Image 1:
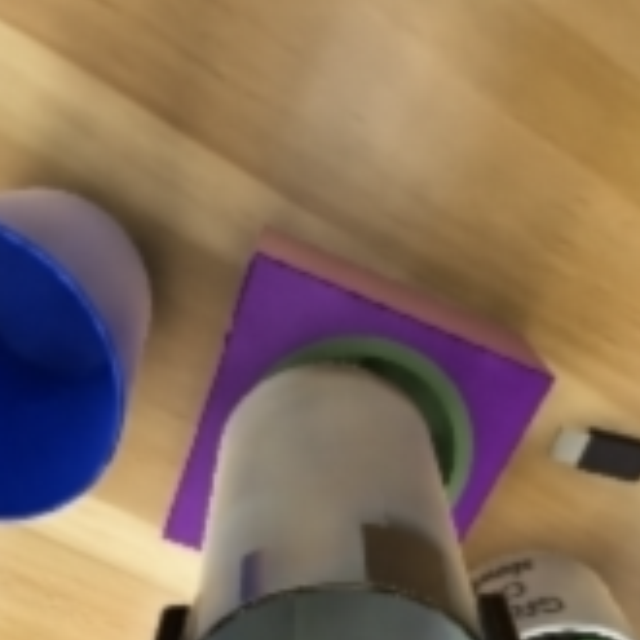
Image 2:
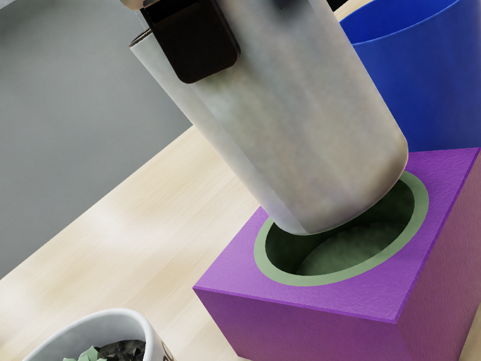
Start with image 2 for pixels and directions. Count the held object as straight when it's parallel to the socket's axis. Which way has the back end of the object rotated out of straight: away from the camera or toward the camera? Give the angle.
Away from the camera, 2.9°
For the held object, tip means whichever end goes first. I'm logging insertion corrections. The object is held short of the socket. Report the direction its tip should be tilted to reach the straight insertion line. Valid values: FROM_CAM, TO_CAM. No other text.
FROM_CAM
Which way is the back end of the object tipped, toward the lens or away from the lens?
Away from the lens
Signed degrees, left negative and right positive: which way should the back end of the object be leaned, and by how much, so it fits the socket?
+9.3°
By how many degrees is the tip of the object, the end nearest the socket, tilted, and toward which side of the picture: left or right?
9.3° to the right
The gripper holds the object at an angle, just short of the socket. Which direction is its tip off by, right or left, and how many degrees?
Right, 9.3 degrees
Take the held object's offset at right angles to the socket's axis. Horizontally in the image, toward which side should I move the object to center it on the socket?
The left.
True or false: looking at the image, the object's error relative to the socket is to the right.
True
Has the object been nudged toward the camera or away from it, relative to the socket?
Away from it
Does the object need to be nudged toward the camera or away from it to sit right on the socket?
Toward it
